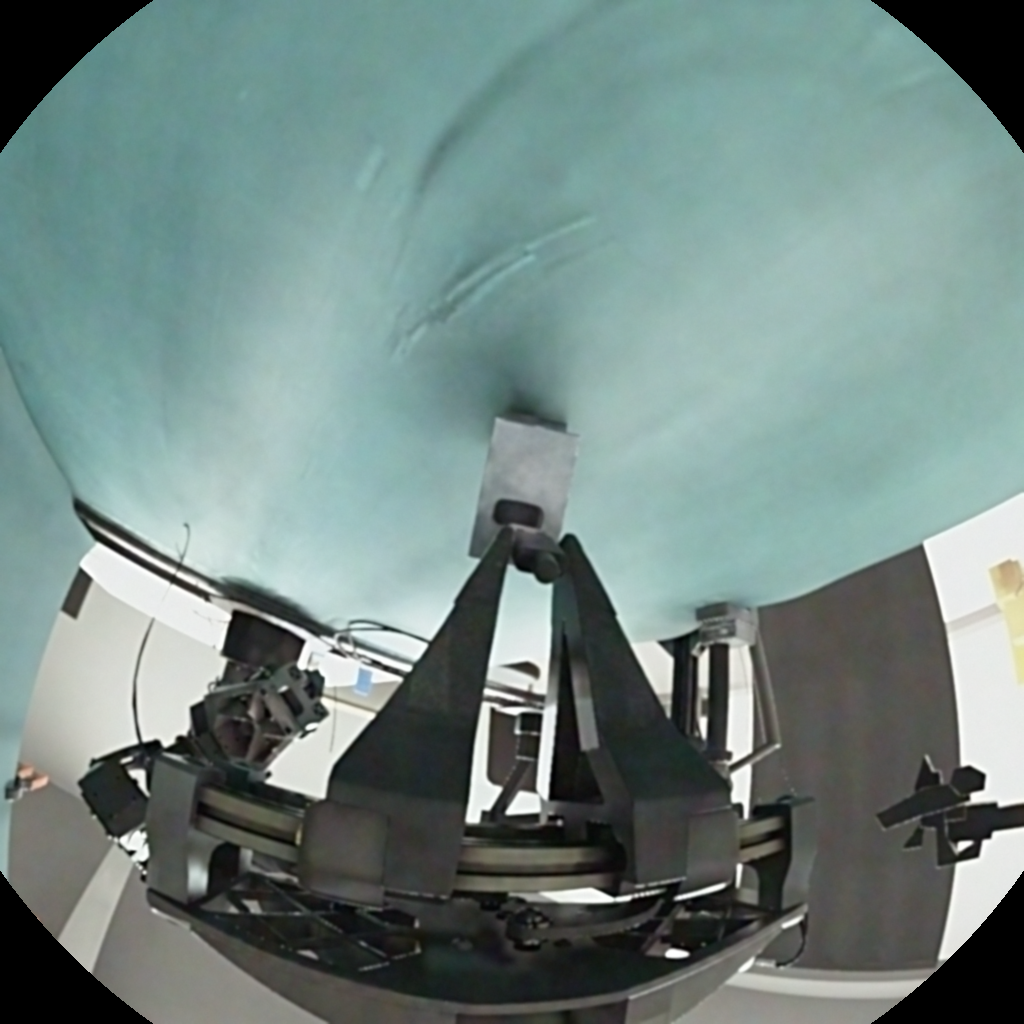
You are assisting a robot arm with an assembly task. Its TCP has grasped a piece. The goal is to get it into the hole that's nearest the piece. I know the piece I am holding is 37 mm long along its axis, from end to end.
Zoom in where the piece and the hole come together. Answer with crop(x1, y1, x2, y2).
crop(460, 470, 600, 610)
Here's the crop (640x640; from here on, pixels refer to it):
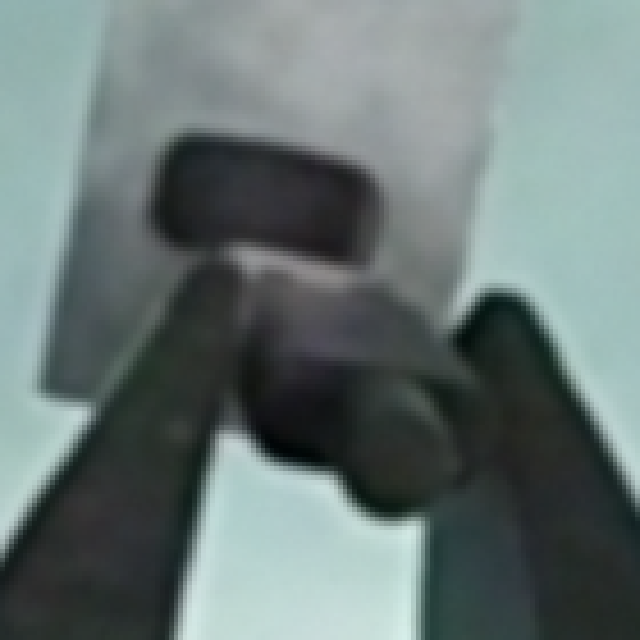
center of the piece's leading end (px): (300, 290)
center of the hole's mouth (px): (263, 210)
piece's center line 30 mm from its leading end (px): (375, 428)
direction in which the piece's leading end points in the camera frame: [-0.11, -0.21, 0.97]
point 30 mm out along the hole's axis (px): (276, 222)
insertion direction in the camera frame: [-0.01, -0.01, 1.00]
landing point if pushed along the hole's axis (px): (298, 286)

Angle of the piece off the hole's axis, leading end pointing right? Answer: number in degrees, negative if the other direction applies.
-6

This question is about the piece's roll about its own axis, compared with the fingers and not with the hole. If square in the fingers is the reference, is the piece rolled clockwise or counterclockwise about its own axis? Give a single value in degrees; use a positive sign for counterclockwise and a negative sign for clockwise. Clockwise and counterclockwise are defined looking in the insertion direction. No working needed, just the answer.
-1

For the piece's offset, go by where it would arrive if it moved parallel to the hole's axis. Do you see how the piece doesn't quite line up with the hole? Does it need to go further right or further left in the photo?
It needs to go further left.

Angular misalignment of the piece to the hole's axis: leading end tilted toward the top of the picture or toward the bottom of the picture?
up

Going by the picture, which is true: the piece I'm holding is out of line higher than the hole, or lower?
lower

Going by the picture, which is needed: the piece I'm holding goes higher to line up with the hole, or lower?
higher
